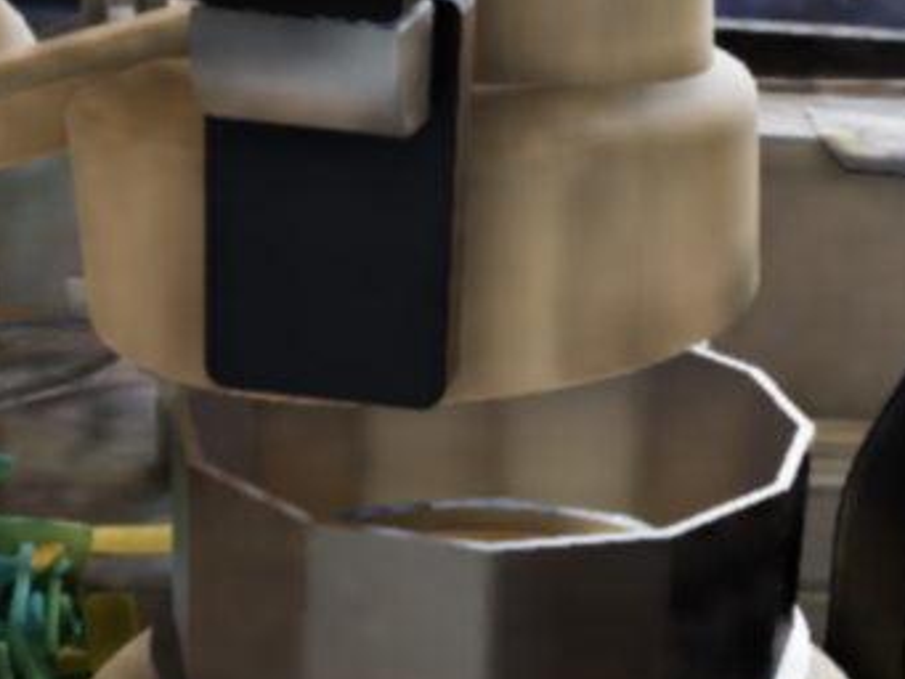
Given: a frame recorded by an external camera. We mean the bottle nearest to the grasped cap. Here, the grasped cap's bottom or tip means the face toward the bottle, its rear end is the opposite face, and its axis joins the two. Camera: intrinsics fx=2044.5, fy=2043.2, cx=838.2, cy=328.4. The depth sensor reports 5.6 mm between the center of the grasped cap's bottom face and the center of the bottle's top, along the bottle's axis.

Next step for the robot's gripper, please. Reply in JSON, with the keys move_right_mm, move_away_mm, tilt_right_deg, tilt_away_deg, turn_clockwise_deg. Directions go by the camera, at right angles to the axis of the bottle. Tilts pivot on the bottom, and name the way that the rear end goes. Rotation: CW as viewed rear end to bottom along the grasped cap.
{"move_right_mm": 7.2, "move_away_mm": -20.4, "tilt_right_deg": 5, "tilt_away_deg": -1, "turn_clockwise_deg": 0}
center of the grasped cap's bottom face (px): (434, 291)
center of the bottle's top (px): (499, 412)
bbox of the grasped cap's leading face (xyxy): [93, 205, 757, 408]
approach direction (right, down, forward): [-0.10, 0.94, 0.32]
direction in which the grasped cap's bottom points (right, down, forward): [-0.01, 0.95, 0.32]
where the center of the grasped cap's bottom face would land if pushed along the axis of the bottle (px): (432, 340)
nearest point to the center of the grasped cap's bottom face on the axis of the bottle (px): (502, 360)
